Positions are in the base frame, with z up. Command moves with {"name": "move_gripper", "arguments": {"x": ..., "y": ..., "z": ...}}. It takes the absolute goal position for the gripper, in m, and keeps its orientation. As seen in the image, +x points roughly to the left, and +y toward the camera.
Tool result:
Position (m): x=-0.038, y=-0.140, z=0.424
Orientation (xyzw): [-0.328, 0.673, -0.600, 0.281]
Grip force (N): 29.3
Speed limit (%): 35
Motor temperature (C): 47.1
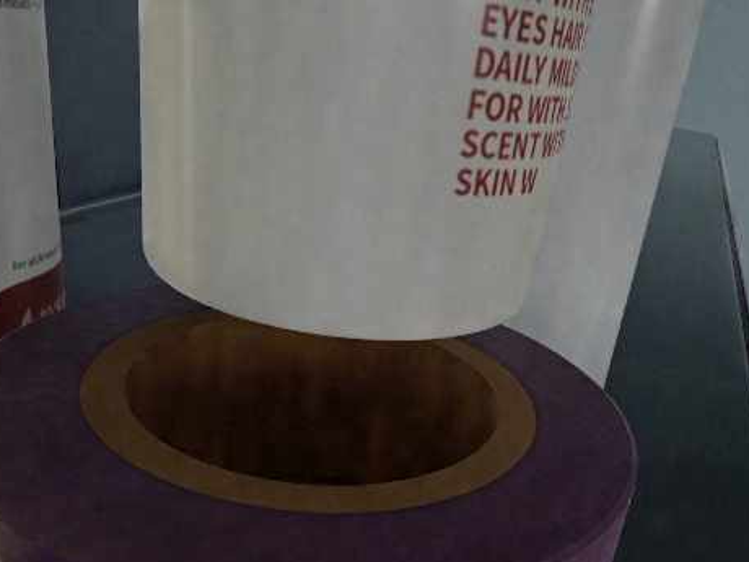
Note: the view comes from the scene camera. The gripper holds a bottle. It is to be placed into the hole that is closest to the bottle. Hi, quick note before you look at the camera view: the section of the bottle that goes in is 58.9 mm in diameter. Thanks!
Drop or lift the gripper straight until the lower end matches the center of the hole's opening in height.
{"name": "move_gripper", "arguments": {"x": -0.038, "y": -0.140, "z": 0.402}}
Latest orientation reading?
[-0.328, 0.673, -0.600, 0.281]
